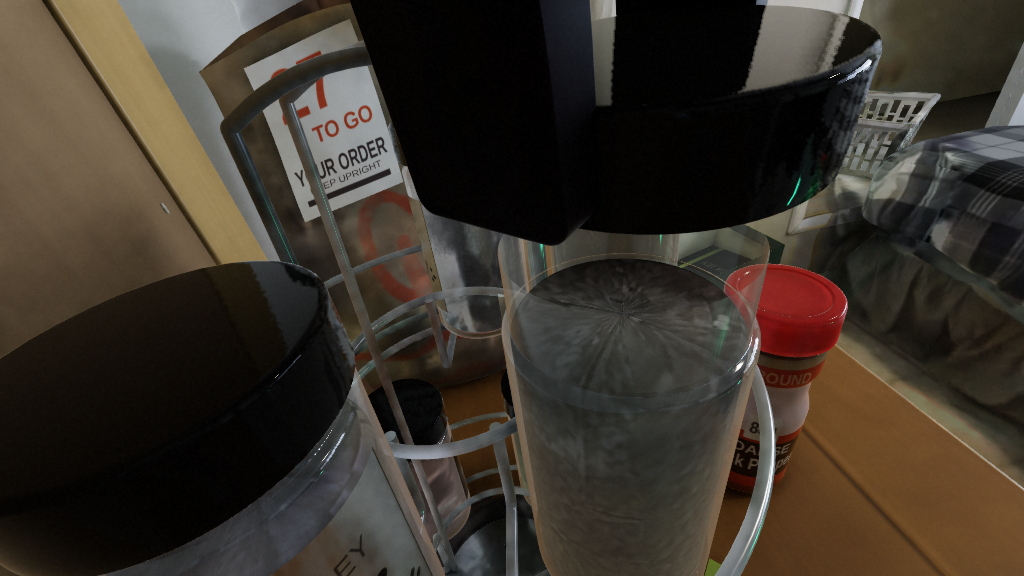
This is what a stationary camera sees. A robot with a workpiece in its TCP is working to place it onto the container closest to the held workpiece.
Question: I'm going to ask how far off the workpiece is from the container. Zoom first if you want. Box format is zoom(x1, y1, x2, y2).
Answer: zoom(410, 40, 940, 570)
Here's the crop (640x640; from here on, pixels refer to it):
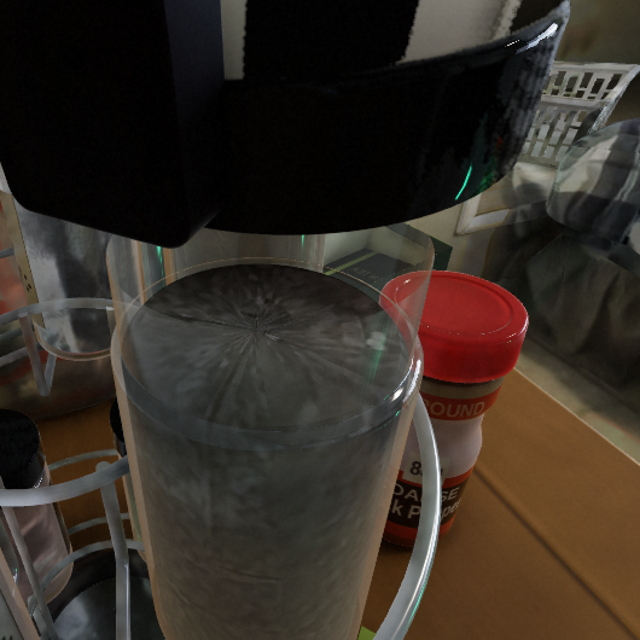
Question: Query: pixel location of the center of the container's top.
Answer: (256, 326)
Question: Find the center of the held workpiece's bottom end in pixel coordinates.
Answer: (285, 127)
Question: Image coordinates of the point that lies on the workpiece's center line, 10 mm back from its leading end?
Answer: (290, 32)
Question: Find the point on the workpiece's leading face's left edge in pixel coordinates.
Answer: (98, 136)
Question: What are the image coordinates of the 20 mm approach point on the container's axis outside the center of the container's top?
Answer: (259, 196)
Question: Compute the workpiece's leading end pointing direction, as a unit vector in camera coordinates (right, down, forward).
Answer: [0.14, 0.76, 0.63]
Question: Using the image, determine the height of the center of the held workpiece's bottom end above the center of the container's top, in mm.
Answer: 28.3 mm
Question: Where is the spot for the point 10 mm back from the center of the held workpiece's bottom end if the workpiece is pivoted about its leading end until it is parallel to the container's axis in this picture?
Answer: (289, 29)
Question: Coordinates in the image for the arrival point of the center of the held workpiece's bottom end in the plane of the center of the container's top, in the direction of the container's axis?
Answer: (275, 326)
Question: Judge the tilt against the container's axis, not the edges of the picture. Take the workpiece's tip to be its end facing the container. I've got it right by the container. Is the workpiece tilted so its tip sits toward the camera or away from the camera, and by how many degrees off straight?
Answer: Tip away from the camera, 6.5°
